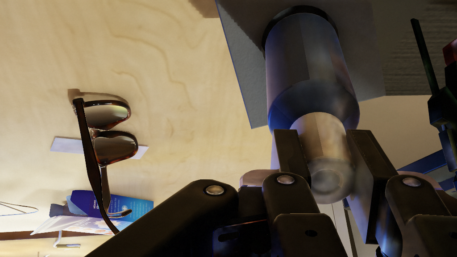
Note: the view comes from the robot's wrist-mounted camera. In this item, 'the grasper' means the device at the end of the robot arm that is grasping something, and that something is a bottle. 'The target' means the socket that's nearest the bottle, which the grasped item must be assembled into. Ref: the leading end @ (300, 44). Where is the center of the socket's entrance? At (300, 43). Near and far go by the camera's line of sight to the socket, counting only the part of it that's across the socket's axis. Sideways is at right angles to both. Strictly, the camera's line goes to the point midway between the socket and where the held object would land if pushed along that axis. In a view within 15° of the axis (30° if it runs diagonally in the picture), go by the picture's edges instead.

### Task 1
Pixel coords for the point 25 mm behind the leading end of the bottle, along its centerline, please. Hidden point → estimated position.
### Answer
(305, 67)

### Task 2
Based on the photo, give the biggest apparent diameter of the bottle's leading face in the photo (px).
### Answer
71

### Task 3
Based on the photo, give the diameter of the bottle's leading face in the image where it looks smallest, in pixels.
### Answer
62

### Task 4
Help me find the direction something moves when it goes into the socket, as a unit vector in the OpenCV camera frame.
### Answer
[0.00, -0.41, 0.91]

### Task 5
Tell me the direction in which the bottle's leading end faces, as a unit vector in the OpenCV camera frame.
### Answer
[0.03, -0.56, 0.83]

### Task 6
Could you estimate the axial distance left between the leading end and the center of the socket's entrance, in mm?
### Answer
3.8

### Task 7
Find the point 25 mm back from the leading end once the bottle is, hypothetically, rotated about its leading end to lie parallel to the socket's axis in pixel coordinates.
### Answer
(308, 58)

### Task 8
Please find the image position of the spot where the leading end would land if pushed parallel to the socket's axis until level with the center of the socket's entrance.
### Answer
(299, 42)

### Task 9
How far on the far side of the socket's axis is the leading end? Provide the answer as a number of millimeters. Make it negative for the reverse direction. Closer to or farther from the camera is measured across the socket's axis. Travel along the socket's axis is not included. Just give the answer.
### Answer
-0.3

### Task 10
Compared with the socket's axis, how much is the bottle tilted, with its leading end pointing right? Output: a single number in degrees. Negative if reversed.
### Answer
6

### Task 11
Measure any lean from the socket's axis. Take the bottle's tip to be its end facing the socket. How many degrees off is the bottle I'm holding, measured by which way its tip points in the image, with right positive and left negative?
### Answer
6°

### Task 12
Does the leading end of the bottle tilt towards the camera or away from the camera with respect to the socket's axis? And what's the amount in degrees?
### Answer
8° towards

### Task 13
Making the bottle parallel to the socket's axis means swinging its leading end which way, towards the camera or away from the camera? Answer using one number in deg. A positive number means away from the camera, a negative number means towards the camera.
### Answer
8
